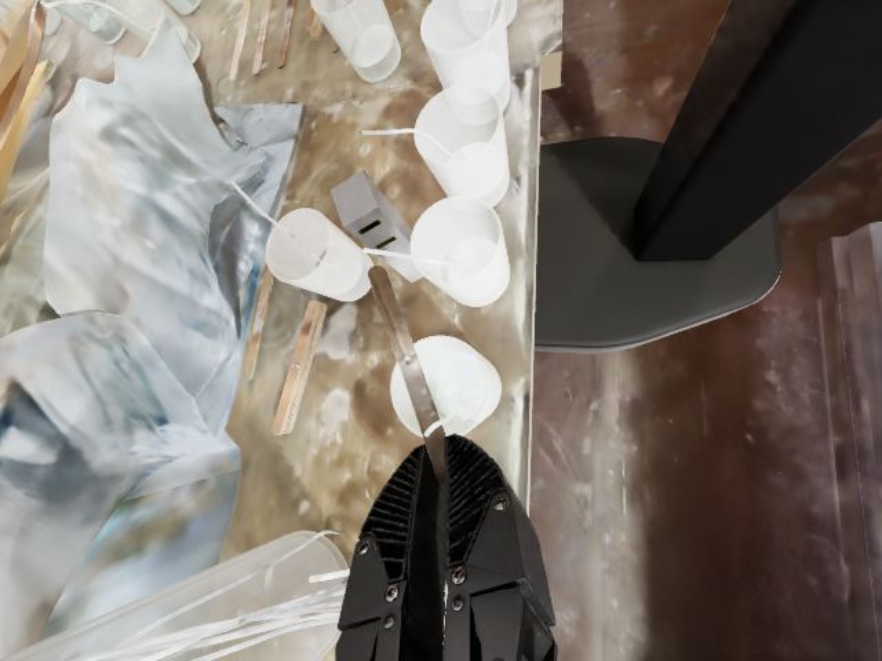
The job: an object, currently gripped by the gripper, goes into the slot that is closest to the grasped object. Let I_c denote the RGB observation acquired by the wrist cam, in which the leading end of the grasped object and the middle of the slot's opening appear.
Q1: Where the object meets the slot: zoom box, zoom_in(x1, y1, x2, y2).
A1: zoom_in(310, 210, 450, 350)
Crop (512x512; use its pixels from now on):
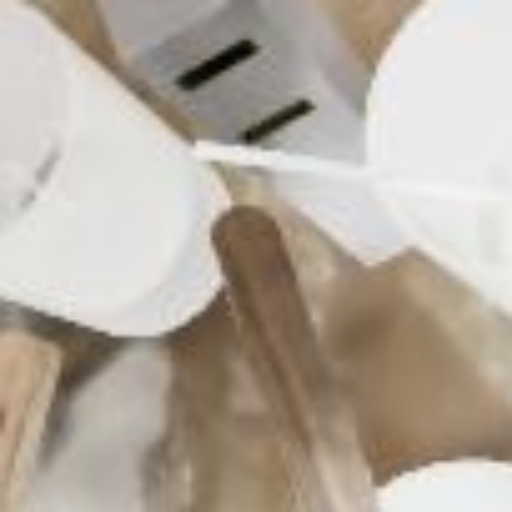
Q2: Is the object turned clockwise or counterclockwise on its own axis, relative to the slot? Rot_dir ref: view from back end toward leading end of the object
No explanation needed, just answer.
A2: Clockwise
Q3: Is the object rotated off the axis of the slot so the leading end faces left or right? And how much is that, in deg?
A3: Right, 1 degree
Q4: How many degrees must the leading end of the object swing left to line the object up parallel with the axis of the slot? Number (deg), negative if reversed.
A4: 1
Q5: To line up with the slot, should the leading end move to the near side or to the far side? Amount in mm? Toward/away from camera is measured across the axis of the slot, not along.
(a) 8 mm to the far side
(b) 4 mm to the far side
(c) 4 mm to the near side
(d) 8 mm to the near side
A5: c
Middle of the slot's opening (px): (216,65)
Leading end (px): (234,208)
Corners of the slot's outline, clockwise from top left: (176,79), (245,39), (257,51), (189,90)
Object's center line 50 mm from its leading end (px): (334,492)
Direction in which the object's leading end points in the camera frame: [-0.35, -0.89, 0.29]
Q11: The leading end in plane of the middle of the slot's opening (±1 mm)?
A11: No
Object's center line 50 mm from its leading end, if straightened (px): (340,491)
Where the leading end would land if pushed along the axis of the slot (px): (190,90)
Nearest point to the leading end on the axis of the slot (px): (262,184)
